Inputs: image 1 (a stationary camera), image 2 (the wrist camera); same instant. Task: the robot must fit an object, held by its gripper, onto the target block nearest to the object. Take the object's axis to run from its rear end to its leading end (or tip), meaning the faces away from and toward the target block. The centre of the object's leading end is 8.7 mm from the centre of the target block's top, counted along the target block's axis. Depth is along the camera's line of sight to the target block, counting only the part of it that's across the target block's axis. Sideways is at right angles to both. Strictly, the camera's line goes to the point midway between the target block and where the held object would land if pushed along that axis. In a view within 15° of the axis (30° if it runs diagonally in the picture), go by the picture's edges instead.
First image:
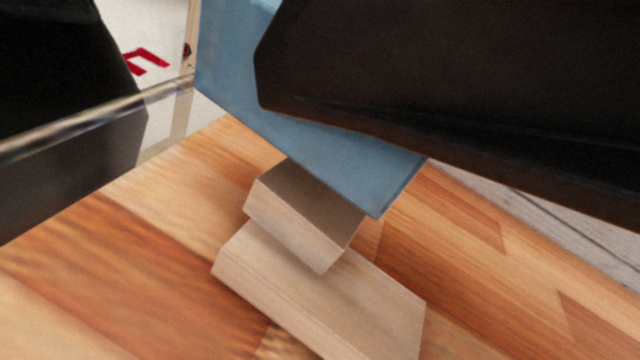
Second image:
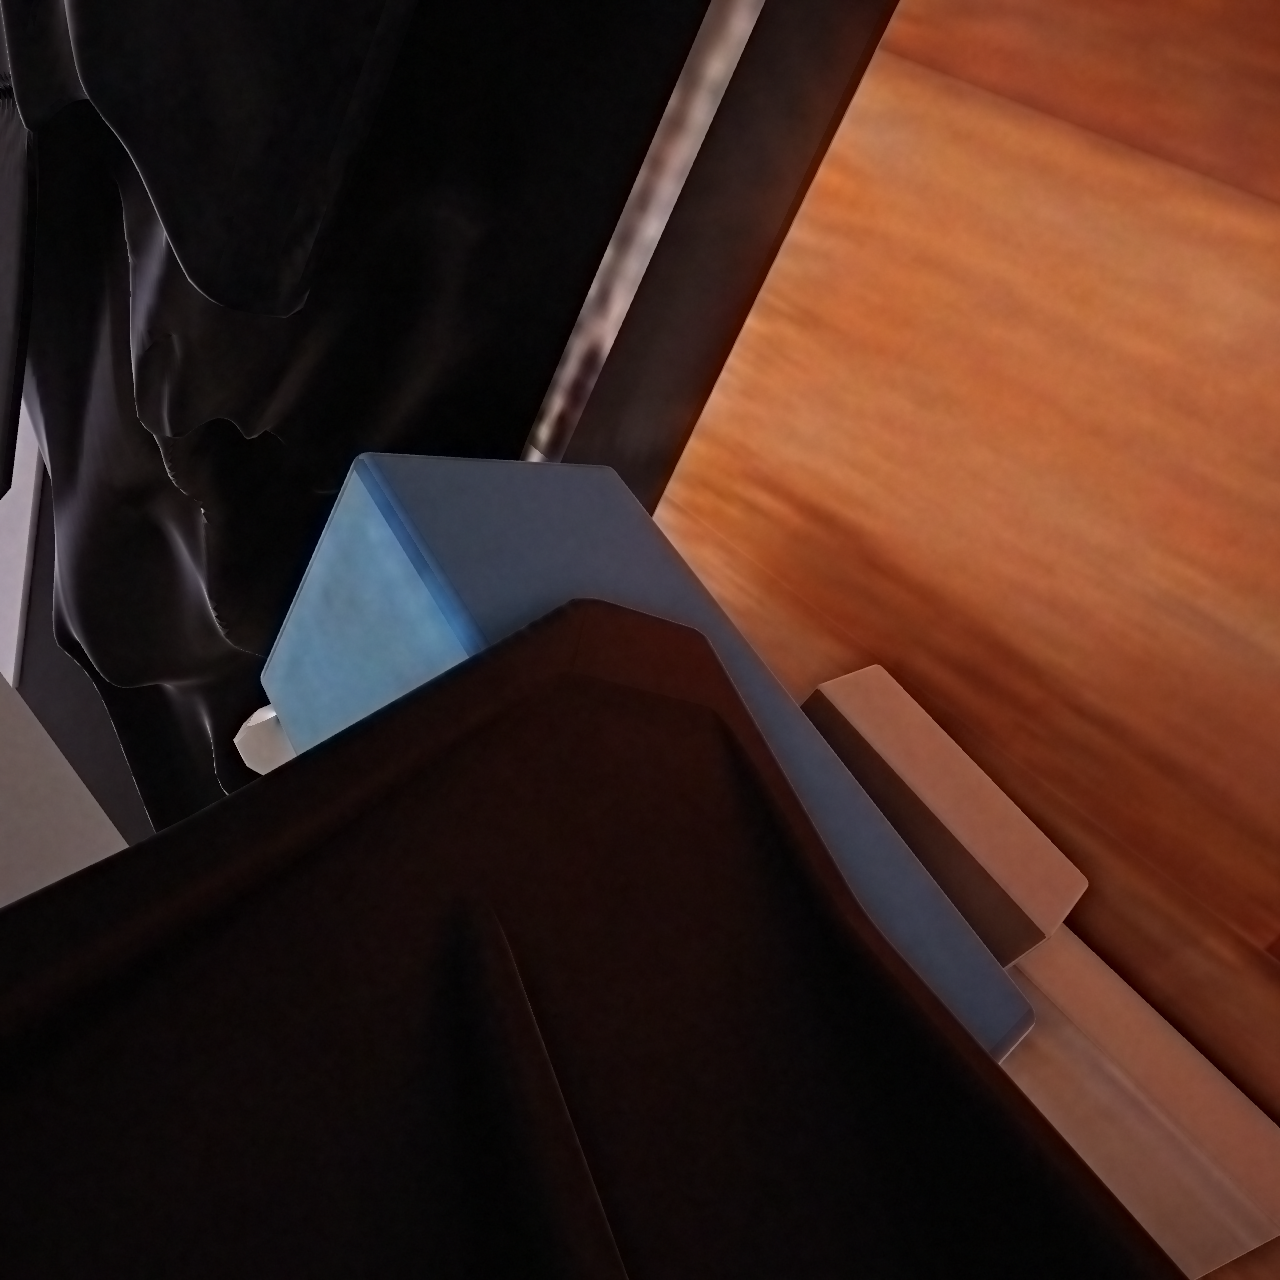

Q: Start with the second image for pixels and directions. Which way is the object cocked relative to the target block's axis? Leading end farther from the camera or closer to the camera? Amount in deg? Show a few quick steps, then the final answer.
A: If it were straight, the object would be seen about 38° from end-on
It's seen about 41° from end-on
Its rear end leans 41 - 38 = 3° farther from the camera, so its leading end points closer to the camera
Answer: 3° closer
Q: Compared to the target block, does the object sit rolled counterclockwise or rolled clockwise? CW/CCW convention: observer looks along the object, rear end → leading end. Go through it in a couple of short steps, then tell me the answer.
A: Across its leading end, its midline runs from (549, 560) to (919, 1091)
Matched to the target block, that would run from (544, 568) to (928, 1085)
So it's rolled about 2° clockwise
Answer: Clockwise
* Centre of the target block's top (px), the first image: (324, 187)
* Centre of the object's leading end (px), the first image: (306, 133)
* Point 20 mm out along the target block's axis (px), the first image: (359, 135)
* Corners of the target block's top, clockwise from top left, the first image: (253, 177), (310, 139), (381, 195), (345, 252)
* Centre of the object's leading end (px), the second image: (708, 788)
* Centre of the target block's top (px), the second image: (827, 892)
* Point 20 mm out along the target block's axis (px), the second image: (713, 977)
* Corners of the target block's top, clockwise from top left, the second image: (816, 679), (1057, 940), (840, 1093), (658, 856)
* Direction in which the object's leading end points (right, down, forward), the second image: [0.68, -0.09, 0.73]
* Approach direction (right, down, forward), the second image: [0.62, -0.13, 0.77]
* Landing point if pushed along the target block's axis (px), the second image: (756, 766)
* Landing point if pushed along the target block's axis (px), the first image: (295, 155)
